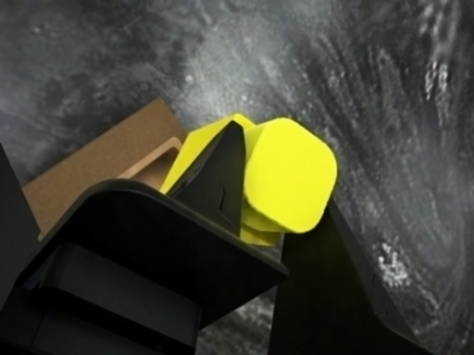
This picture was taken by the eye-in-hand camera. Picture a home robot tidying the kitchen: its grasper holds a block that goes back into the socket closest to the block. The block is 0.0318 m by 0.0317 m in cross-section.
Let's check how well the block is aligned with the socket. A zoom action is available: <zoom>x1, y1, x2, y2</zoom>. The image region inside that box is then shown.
<zoom>40, 75, 320, 355</zoom>
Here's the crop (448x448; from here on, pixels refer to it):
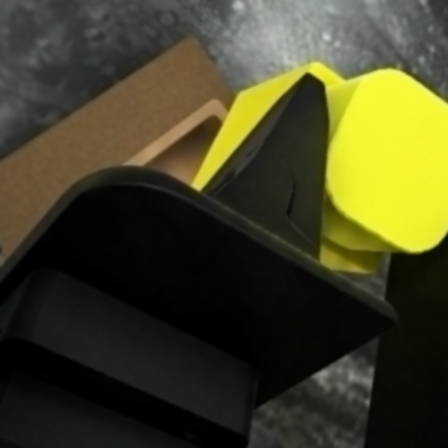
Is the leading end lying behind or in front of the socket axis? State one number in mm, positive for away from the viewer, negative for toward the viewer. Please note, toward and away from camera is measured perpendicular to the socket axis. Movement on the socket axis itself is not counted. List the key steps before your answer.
Leading end at (265, 178), socket at (205, 199)
Gap along the axis ≈ 33.6 mm
Pushed straight in, it lands at (216, 192)
Its miss has a component of 12.7 px away from the viewer
Scale that way ≈ 3.33 px/mm
Offset = 12.7 / 3.33 = 3.8 mm
Answer: 3.8
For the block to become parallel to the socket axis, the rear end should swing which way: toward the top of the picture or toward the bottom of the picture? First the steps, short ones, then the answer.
Leading end at (265, 178)
50 mm back along its center line: (380, 163)
If it were straight, that would be at (379, 146)
The difference has a component of 16.6 px toward the bottom of the picture
At about 5.48 px/mm, that's 16.6 / 5.48 = 3.0 mm
Its rear end leans asin(3.0 / 50) = 3° that way, so its leading end points toward the top of the picture
Answer: up
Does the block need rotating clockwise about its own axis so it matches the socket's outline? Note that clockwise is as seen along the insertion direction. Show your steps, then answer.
Across its leading end, its midline runs from (237, 237) to (292, 123)
Matched to the socket, that would run from (217, 218) to (310, 141)
So it's rolled about 25° anticlockwise
Answer: yes
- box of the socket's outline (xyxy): [114, 112, 286, 291]
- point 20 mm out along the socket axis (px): (232, 192)
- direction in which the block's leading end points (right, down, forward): [-0.48, 0.07, 0.87]
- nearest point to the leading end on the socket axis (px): (253, 187)
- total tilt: 4°
